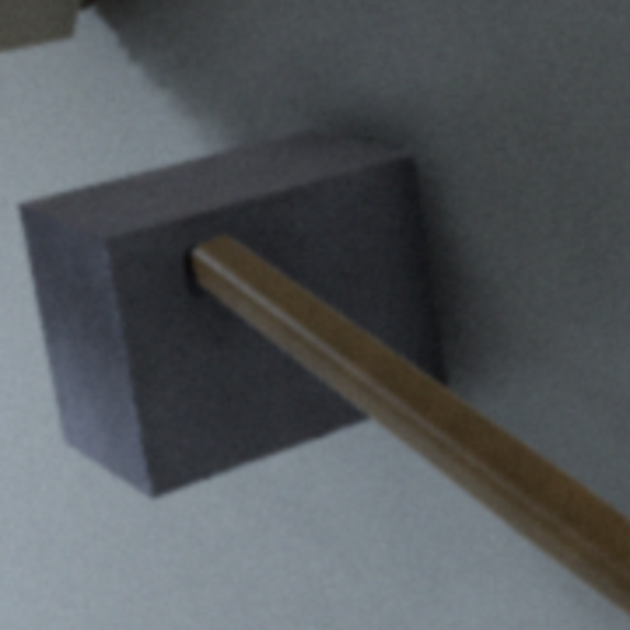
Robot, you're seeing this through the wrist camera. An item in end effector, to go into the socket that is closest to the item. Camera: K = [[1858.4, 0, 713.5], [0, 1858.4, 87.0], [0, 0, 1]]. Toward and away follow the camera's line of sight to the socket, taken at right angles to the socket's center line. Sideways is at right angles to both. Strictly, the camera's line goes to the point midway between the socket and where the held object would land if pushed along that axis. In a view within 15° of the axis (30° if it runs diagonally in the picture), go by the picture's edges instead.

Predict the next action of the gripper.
Tilt the item's back end 7 degrees toward the top of the picture, pivoting on its leading end. Roll it 8 degrees clockwise, as seen from its back end. Shift the item 1.2 mm toward the bottom of the picture and 6.3 mm to the far side. Then guide it straight in.
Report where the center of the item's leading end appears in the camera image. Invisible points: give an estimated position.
(214, 259)
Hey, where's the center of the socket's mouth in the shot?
(211, 268)
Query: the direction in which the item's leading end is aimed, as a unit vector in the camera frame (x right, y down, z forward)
[-0.56, -0.18, 0.81]
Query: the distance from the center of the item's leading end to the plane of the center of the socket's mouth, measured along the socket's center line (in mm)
12.5 mm
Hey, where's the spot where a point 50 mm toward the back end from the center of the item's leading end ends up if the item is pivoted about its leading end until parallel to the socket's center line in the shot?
(401, 330)
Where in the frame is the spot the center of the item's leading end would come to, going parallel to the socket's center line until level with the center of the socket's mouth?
(176, 245)
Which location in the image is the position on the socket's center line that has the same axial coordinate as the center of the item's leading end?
(250, 283)
